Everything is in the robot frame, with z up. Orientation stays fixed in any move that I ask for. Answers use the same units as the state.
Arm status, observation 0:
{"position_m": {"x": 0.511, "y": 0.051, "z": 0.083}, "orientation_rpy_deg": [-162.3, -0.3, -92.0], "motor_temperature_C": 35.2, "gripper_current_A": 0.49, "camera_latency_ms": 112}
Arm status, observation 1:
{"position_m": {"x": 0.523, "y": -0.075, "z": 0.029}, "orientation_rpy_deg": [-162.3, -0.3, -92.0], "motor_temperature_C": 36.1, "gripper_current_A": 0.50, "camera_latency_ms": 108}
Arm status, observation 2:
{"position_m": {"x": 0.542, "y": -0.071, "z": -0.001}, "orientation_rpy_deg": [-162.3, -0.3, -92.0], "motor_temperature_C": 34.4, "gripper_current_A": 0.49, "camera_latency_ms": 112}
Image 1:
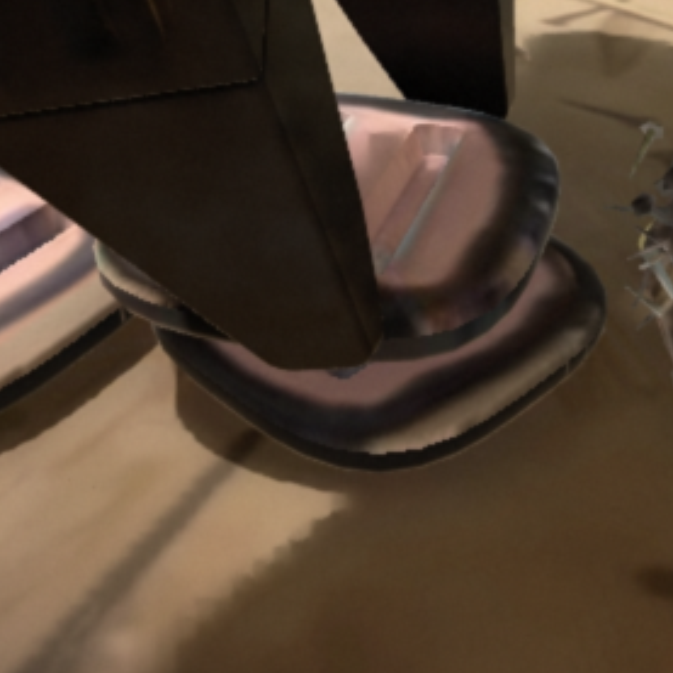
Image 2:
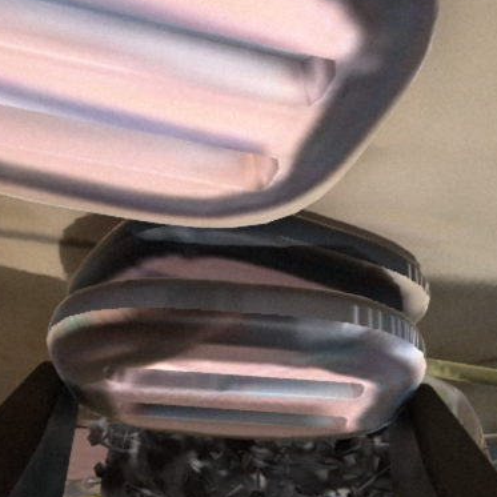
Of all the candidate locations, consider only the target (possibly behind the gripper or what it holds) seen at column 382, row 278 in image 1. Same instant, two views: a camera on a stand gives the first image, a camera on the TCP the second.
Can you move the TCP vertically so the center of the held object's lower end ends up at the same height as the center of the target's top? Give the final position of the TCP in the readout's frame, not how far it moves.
{"x": 0.542, "y": -0.071, "z": -0.006}
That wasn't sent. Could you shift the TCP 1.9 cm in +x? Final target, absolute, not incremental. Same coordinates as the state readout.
{"x": 0.561, "y": -0.071, "z": -0.001}
